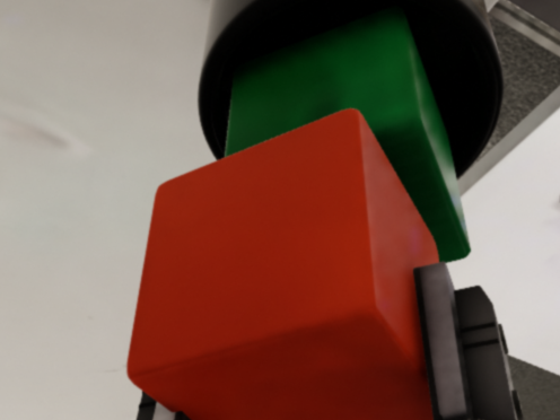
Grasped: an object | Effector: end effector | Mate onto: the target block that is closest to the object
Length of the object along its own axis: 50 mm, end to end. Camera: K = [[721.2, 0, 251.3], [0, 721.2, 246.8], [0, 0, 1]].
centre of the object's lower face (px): [300, 213]
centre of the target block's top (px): [351, 223]
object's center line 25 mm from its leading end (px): [301, 300]
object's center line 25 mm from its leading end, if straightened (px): [300, 297]
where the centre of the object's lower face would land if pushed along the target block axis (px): [301, 193]
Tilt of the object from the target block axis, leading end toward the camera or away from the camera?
toward
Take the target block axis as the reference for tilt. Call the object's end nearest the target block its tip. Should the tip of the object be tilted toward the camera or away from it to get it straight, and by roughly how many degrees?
Away from the camera, 2°
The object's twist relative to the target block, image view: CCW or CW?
CCW
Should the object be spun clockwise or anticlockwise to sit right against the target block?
clockwise
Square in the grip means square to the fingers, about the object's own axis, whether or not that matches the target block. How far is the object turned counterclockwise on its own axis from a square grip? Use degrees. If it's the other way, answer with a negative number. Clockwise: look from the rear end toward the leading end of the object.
7
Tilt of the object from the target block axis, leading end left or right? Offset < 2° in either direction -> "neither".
neither
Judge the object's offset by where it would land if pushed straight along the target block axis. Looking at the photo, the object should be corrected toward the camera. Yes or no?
No
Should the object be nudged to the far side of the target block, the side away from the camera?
Yes
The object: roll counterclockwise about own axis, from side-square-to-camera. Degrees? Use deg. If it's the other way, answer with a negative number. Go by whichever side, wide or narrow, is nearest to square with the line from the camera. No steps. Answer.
27
